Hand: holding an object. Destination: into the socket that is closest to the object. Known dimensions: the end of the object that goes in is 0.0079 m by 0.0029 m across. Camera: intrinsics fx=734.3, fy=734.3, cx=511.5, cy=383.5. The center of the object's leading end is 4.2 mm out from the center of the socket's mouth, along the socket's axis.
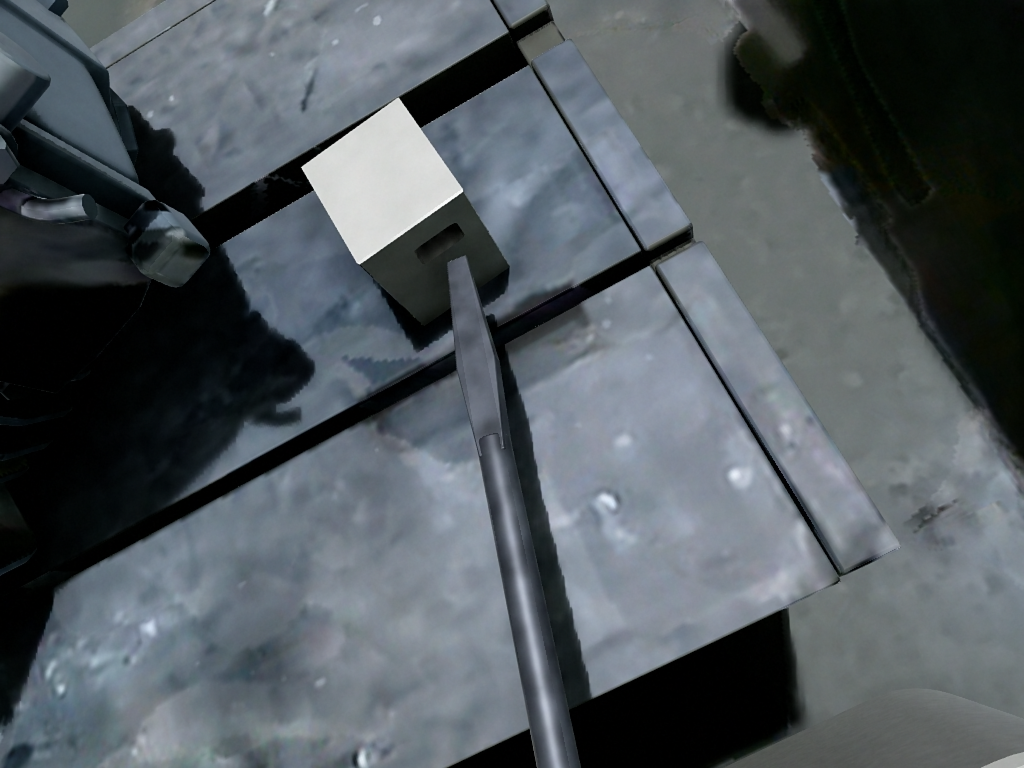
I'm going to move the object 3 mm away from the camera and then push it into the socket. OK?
Not yet. That move goes the wrong way. Tilt the object's tail end 17° right and 9° away from the camera, pivoting on its leading end. Move the object 3 mm toward the camera. Then push it straight in.
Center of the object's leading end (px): (456, 259)
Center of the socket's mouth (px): (439, 243)
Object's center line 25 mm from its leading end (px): (474, 346)
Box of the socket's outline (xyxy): [411, 221, 466, 265]
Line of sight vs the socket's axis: 55°
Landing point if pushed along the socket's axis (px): (448, 246)
